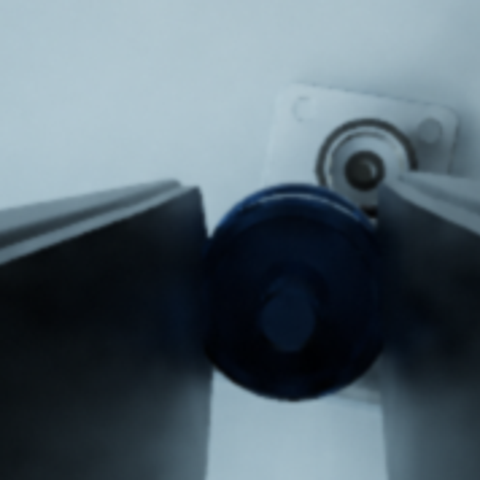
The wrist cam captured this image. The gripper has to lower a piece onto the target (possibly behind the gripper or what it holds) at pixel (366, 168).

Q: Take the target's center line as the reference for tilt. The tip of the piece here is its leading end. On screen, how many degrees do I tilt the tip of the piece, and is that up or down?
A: 5°, down
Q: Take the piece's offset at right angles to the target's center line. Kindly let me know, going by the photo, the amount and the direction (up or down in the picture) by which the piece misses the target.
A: Down, 8.5 mm
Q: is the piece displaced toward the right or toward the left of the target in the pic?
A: toward the left
